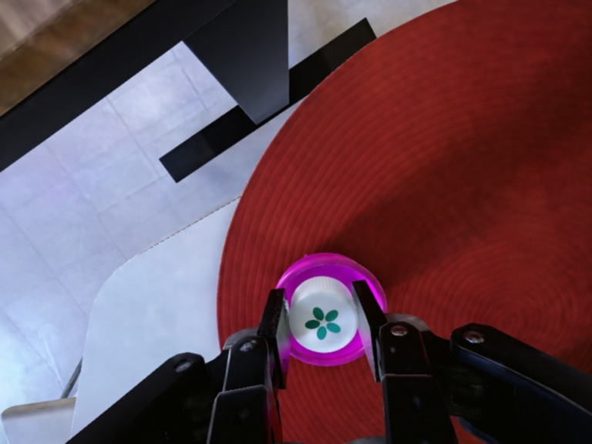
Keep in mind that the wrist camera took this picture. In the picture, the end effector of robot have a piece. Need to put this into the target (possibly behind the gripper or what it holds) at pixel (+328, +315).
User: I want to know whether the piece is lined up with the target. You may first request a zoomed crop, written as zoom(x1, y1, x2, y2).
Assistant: zoom(210, 180, 460, 430)
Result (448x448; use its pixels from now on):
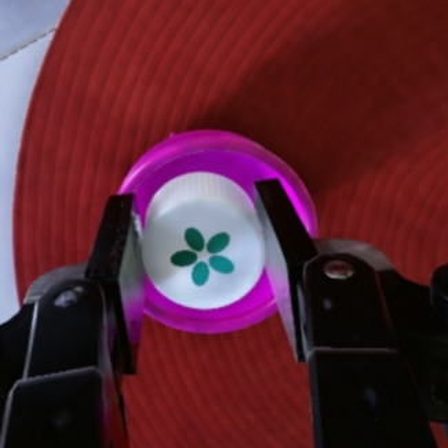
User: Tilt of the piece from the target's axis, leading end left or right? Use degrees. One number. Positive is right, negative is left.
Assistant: 4
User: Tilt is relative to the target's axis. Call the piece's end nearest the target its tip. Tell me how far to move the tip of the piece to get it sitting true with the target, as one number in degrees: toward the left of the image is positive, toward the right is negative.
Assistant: 4°
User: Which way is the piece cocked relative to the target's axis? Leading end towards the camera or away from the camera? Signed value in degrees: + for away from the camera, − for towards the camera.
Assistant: 1
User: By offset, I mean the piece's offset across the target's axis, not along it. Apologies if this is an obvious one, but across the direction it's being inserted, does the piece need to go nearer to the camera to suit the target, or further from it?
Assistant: further
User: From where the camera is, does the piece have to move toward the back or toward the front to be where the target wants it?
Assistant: back
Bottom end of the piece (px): [200, 223]
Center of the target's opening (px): [212, 242]
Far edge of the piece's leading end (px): [212, 272]
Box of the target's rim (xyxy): [117, 150, 308, 326]
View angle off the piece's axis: 27°
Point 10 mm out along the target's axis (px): [217, 262]
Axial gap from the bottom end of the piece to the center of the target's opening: 0.48 cm
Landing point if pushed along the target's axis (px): [198, 214]
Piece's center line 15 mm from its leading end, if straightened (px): [207, 254]
